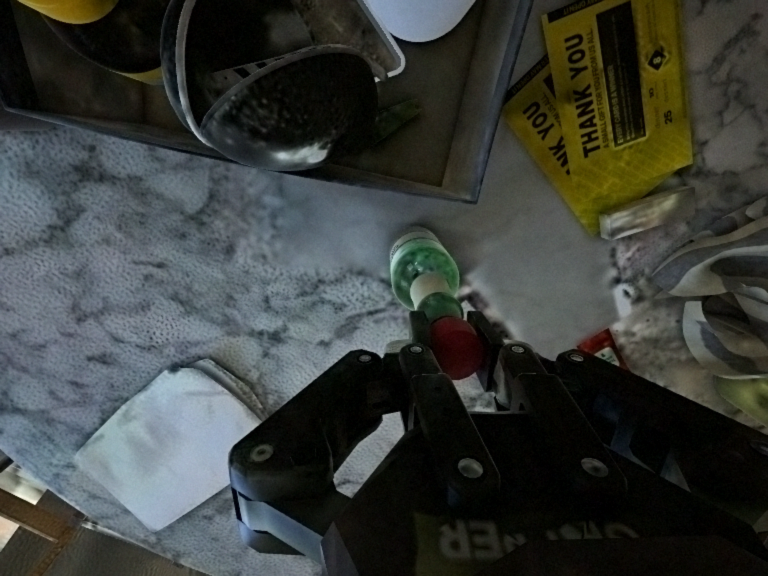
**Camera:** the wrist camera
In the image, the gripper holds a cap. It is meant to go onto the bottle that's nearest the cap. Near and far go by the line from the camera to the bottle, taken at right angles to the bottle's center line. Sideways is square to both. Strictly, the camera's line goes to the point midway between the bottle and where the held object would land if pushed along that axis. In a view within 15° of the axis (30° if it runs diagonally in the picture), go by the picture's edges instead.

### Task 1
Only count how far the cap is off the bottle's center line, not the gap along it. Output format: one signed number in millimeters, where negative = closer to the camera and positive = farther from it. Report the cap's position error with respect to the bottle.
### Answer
-1.8

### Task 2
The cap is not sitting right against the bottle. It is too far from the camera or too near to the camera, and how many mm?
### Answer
Too near to the camera, by 1.8 mm.

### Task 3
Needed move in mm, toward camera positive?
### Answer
-1.8 mm
